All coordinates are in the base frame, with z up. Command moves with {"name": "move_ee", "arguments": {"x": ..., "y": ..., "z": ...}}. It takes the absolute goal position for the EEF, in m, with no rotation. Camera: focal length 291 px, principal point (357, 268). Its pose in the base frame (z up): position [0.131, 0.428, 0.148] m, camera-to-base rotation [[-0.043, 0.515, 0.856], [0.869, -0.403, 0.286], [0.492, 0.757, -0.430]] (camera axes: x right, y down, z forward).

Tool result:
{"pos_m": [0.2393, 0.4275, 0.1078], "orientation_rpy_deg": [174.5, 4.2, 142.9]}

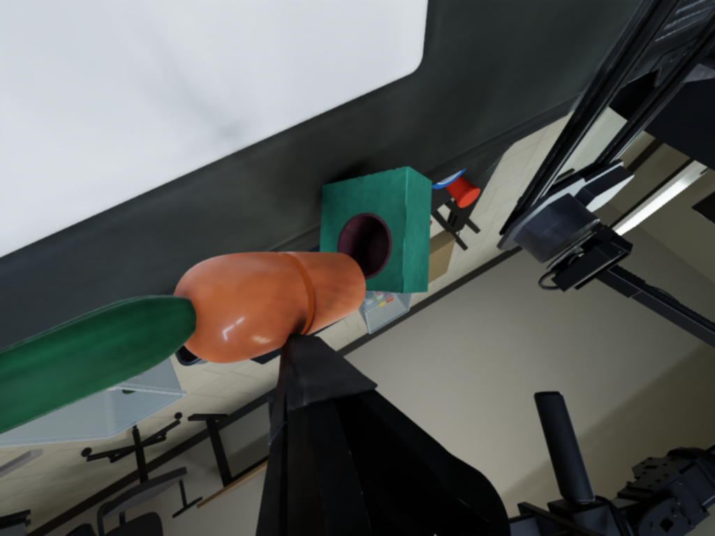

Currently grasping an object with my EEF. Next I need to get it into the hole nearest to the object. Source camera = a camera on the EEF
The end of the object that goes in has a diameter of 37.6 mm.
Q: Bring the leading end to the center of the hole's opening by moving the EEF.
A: {"name": "move_ee", "arguments": {"x": 0.2528, "y": 0.4563, "z": 0.0844}}
